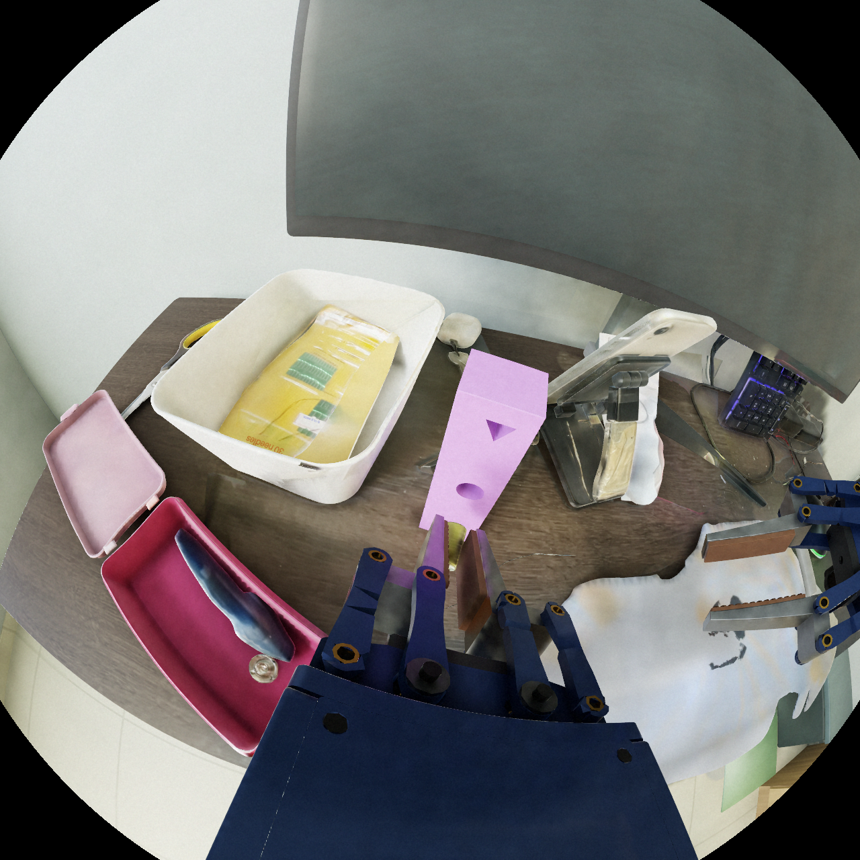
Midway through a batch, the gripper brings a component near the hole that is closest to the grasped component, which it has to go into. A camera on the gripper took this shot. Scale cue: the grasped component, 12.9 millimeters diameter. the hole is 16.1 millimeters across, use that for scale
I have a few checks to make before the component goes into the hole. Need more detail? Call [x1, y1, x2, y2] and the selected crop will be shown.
[420, 470, 520, 570]
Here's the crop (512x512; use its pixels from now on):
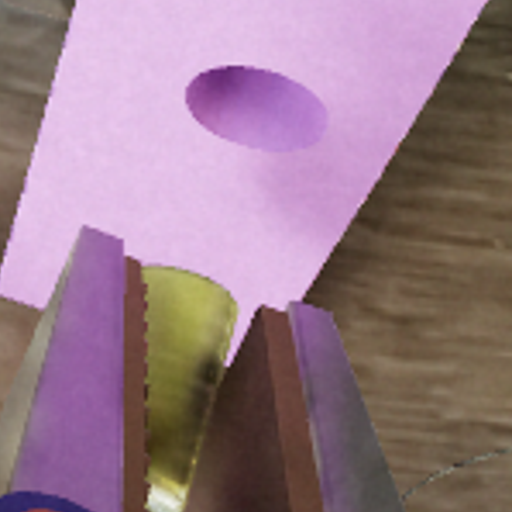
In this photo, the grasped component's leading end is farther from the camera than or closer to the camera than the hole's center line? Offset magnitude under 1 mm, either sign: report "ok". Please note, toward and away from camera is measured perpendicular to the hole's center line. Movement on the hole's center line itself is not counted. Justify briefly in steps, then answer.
Leading end at (180, 287), hole at (256, 110)
Gap along the axis ≈ 23.0 mm
Pushed straight in, it lands at (232, 101)
Its miss has a component of 1.9 px closer to the camera
Scale that way ≈ 4.94 px/mm
Offset = 1.9 / 4.94 = 0.4 mm
Answer: ok
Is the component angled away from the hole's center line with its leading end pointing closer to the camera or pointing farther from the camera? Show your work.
If it were straight, the component would be seen about 64° from end-on
It's seen about 70° from end-on
Its back end leans 70 - 64 = 6° farther from the camera, so its leading end points closer to the camera
Answer: closer
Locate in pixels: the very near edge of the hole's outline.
(267, 70)
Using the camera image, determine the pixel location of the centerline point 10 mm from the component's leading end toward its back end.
(155, 378)
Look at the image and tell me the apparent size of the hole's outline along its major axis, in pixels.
148
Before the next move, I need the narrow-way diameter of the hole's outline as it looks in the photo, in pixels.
80
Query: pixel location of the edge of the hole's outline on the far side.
(246, 147)
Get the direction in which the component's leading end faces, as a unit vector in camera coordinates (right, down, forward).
[0.28, -0.79, 0.55]
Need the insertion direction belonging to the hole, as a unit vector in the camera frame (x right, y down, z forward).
[0.28, -0.72, 0.64]
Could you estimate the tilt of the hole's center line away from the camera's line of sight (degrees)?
58
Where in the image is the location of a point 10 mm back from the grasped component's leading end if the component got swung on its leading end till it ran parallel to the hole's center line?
(155, 374)
